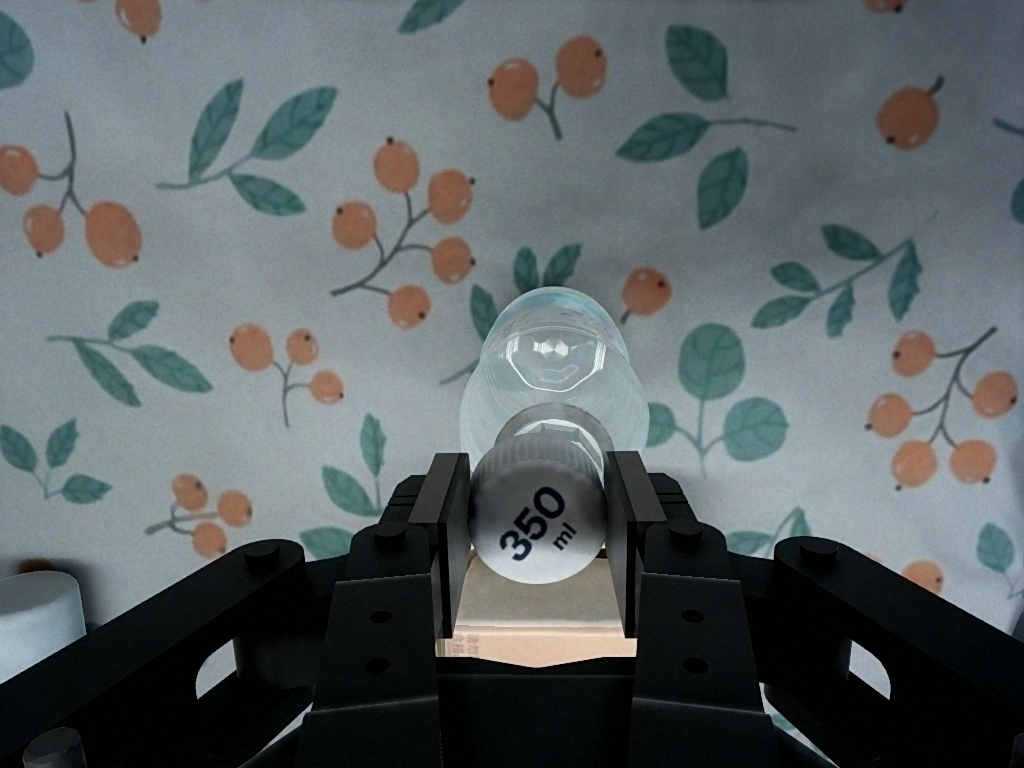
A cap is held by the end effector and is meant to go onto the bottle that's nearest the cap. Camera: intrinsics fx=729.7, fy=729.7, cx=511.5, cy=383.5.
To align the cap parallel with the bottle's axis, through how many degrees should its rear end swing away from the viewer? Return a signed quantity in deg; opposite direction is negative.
-4
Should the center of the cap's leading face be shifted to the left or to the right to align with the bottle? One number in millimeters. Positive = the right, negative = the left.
4.1
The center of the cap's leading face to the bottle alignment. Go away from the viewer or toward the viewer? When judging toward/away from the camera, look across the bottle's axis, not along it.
away
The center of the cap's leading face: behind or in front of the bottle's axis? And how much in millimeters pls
2.9 mm in front
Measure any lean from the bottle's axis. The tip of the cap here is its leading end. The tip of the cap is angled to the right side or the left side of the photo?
It is angled to the left side.
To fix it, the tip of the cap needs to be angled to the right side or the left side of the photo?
It needs to be angled to the right side.
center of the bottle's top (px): (553, 483)
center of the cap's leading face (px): (535, 493)
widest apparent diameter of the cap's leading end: 132 px
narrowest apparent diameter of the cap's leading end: 118 px
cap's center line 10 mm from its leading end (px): (537, 515)
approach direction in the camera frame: [0.06, -0.25, 0.97]
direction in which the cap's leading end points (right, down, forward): [-0.02, -0.32, 0.95]
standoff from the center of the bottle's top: 13.1 mm
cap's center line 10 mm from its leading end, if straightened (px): (533, 511)
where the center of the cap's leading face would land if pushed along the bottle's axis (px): (536, 471)
